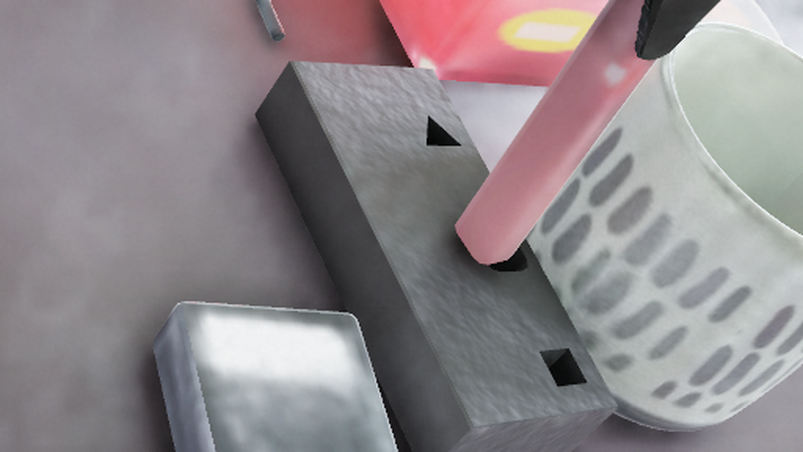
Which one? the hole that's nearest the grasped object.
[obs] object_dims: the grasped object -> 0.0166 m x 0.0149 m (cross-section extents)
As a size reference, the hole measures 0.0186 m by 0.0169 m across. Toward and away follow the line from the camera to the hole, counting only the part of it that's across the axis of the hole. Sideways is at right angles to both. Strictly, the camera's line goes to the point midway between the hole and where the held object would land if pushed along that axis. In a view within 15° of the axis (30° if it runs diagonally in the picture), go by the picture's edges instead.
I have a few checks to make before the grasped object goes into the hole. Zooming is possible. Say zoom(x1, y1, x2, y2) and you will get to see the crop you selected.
zoom(420, 130, 650, 360)
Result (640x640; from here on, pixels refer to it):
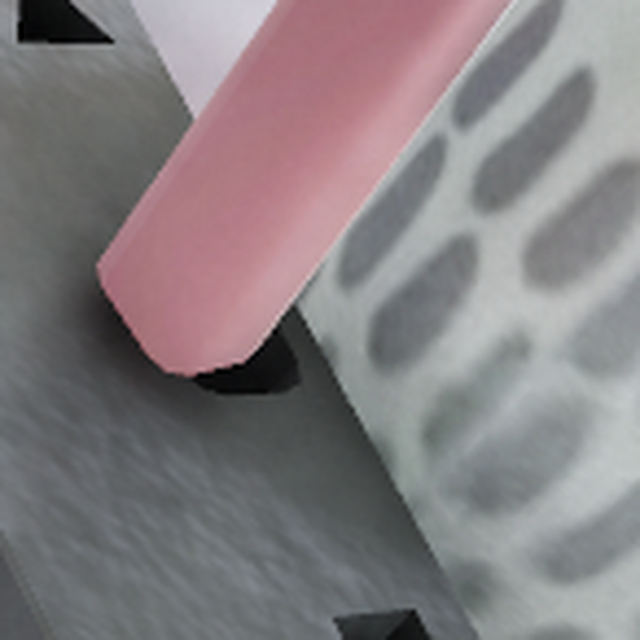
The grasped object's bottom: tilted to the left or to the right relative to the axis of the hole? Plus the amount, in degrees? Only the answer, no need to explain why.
right, 4°
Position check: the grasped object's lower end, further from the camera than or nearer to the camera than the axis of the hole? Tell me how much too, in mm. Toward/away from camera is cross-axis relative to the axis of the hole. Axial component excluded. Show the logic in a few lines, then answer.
Bottom at (177, 307), hole at (218, 323)
Gap along the axis ≈ 2.3 mm
Pushed straight in, it lands at (165, 320)
Its miss has a component of 31.8 px nearer to the camera
Scale that way ≈ 5.69 px/mm
Offset = 31.8 / 5.69 = 5.6 mm
=> nearer, 5.6 mm
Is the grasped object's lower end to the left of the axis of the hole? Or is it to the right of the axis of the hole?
left
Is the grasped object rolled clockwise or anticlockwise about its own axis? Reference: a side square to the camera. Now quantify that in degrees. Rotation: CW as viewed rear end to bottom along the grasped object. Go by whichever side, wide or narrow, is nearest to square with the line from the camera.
clockwise, 30°
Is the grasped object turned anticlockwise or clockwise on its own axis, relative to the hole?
anticlockwise
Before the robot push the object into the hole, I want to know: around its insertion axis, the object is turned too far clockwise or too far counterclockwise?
Too far counterclockwise
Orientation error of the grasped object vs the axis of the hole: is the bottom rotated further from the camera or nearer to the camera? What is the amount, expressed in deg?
further, 5°
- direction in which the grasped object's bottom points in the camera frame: [-0.40, 0.61, 0.68]
